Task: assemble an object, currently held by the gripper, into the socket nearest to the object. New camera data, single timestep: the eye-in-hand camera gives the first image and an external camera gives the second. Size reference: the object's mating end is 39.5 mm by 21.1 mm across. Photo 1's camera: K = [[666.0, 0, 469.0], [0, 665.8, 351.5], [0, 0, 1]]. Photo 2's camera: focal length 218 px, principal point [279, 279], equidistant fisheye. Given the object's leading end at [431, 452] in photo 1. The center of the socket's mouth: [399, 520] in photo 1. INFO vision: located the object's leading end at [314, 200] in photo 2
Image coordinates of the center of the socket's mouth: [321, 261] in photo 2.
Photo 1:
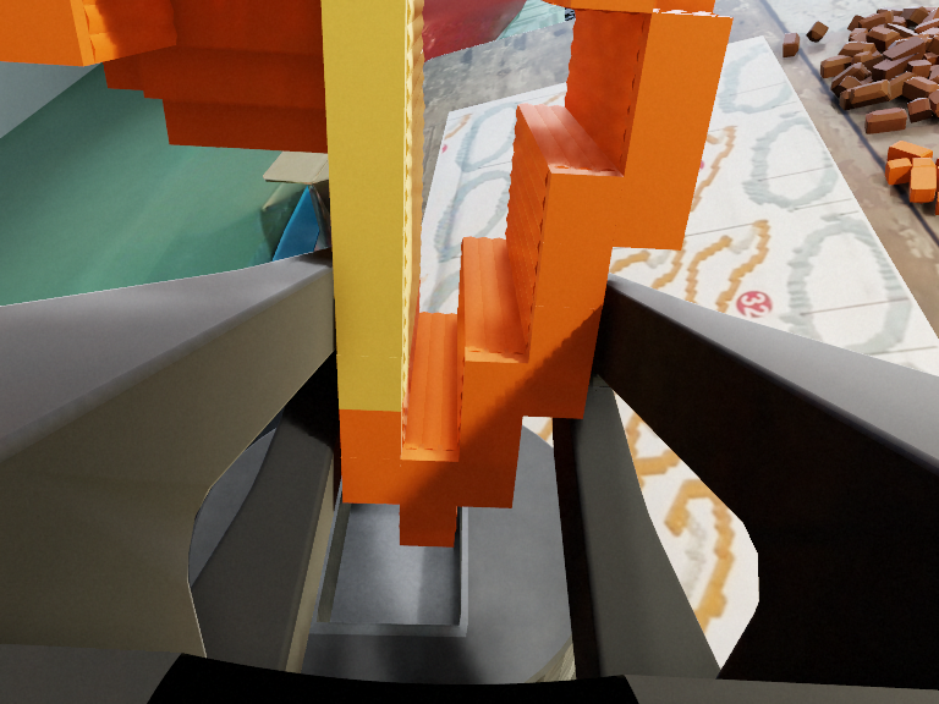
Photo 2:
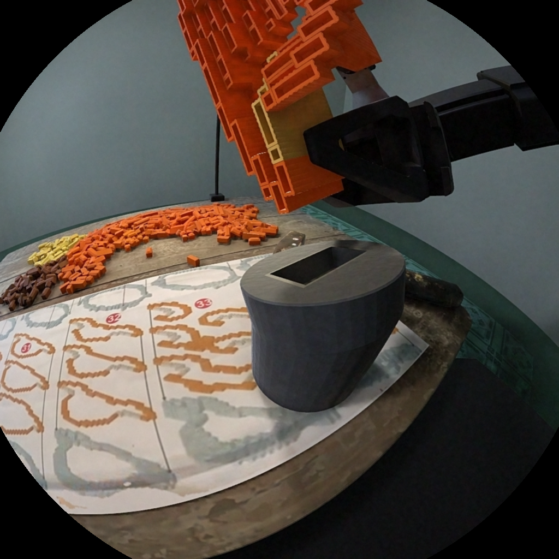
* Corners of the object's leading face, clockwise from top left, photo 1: [414, 382], [456, 384], [455, 548], [397, 547]
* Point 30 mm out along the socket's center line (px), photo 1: [396, 398]
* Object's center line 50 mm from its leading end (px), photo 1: [445, 109]
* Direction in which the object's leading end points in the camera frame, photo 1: [-0.06, 0.87, 0.49]
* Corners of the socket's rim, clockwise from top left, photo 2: [269, 274], [331, 246], [367, 250], [305, 285]
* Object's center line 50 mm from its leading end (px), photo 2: [282, 103]
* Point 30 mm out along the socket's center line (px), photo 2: [309, 195]
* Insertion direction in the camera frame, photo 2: [0.20, 0.91, 0.37]
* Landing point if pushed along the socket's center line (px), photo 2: [323, 254]
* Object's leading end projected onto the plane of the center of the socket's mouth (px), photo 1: [430, 560]

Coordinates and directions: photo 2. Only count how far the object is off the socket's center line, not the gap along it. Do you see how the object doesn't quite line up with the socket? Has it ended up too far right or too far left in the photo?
It's ended up too far right.

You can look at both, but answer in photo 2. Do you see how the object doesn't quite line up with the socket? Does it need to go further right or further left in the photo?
It needs to go further left.

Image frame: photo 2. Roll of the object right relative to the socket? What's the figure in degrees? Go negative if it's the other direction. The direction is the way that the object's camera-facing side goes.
0

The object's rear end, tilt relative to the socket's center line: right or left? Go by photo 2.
Left

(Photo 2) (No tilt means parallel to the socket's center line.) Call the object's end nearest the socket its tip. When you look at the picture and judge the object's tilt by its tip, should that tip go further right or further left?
The tip should go further left.

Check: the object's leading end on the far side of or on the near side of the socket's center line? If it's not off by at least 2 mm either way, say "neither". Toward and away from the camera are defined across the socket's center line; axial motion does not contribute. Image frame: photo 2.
Far side

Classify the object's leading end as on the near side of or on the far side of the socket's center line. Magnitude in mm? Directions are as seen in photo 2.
Far side, 11 mm

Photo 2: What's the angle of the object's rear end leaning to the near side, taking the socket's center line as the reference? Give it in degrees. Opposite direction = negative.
5

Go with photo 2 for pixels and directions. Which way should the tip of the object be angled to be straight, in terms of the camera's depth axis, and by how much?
Toward the camera, 5°
